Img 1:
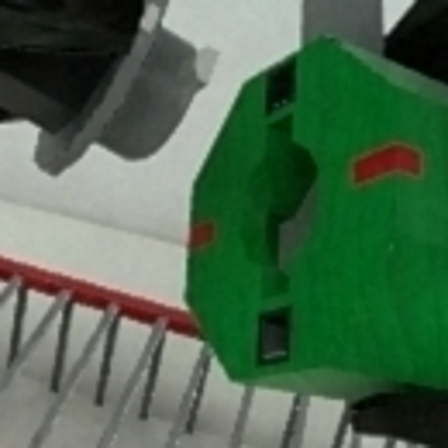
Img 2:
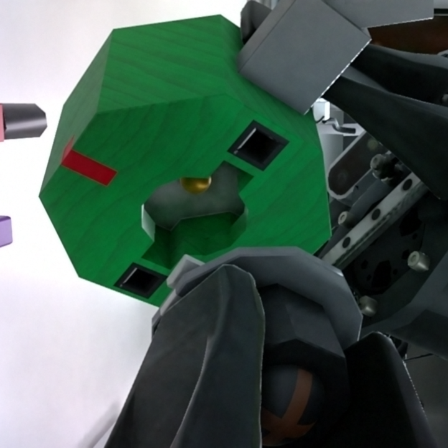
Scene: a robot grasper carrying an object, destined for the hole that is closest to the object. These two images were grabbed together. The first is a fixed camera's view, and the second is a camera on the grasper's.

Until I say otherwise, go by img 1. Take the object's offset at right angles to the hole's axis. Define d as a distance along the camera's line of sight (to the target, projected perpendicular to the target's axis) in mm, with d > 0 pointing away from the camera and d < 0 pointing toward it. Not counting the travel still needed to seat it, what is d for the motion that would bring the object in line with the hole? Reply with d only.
2.0

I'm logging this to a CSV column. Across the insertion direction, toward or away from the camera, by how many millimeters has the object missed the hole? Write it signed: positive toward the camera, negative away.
2.0

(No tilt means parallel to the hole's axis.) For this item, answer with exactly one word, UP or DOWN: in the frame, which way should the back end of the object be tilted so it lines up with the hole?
DOWN

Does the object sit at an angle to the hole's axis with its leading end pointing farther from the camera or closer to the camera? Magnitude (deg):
9° closer

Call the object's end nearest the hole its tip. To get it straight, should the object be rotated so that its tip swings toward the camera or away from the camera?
Away from the camera
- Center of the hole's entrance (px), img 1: (278, 203)
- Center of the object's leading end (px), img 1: (169, 108)
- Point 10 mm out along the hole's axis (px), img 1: (236, 191)
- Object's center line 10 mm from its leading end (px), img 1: (122, 80)
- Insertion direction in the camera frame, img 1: [0.82, 0.27, 0.51]
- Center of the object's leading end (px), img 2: (247, 297)
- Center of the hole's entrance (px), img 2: (196, 218)
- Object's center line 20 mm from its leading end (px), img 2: (264, 358)
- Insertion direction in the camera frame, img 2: [-0.16, -0.67, 0.73]
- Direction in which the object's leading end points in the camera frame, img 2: [-0.27, -0.47, 0.84]
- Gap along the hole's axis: 3.01 cm
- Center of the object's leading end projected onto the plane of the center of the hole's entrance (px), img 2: (240, 205)
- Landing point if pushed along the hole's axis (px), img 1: (300, 151)

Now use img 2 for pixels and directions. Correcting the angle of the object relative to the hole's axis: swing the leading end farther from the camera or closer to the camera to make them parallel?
Closer

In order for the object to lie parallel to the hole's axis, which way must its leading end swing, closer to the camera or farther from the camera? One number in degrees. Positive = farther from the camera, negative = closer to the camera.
-14
